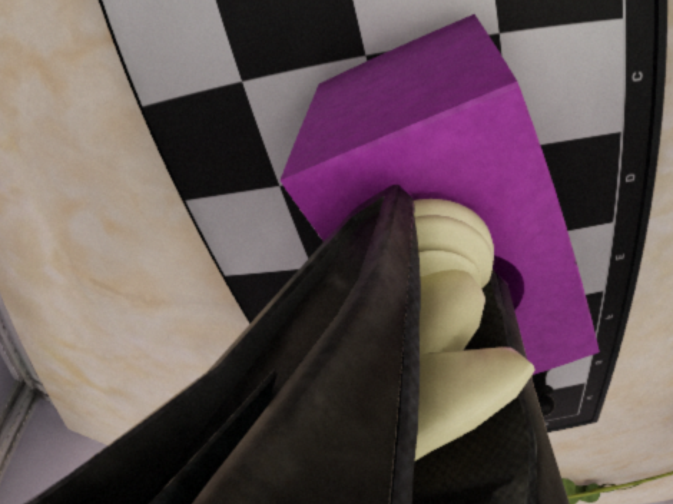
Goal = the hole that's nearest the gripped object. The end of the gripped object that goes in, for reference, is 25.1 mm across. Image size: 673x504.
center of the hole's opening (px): (465, 296)
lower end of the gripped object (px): (426, 250)
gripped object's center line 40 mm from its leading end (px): (445, 441)
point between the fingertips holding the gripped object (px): (397, 272)
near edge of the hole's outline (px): (462, 253)
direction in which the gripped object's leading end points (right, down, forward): [0.00, -0.49, 0.87]
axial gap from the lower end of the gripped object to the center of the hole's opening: 2.6 mm
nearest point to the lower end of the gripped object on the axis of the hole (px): (466, 305)
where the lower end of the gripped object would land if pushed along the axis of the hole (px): (426, 242)
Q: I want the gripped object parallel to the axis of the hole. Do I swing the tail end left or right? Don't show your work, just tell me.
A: left
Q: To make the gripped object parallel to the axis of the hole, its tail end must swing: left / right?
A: left
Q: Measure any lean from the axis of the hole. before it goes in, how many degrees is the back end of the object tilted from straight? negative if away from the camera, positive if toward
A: +2°
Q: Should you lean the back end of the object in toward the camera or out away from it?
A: away
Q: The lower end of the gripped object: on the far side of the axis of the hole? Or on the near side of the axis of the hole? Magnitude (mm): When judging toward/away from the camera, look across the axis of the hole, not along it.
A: near side, 17.2 mm
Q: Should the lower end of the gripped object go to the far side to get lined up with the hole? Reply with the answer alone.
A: yes
